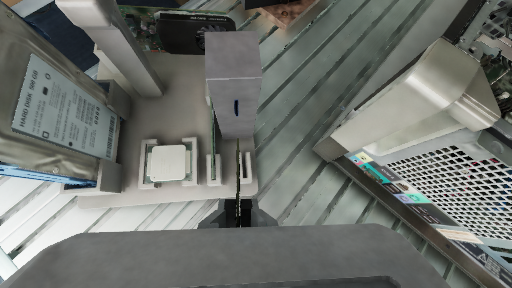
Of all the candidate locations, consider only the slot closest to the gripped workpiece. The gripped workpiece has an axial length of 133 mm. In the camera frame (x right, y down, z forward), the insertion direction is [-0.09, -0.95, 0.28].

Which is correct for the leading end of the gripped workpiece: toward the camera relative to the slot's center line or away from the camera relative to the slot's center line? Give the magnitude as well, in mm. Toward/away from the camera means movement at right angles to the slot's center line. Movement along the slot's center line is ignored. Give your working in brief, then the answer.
Leading end at [238, 143], slot at [236, 108]
Gap along the axis ≈ 33.2 mm
Pushed straight in, it lands at [235, 109]
Its miss has a component of 0.8 px away from the camera
Scale that way ≈ 0.49 px/mm
Offset = 0.8 / 0.49 = 1.6 mm
Answer: 1.6 mm away
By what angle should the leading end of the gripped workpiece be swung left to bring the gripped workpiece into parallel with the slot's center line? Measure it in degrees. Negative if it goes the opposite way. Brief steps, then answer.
Leading end at [238, 143]
50 mm back along its center line: [238, 202]
If it were straight, that would be at [242, 202]
The difference has a component of 4.3 px left
At about 1.23 px/mm, that's 4.3 / 1.23 = 3.5 mm
Its tail end leans asin(3.5 / 50) = 4° that way, so its leading end points right
Answer: +4
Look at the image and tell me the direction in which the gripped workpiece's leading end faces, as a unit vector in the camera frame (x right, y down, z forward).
[-0.02, -0.96, 0.28]
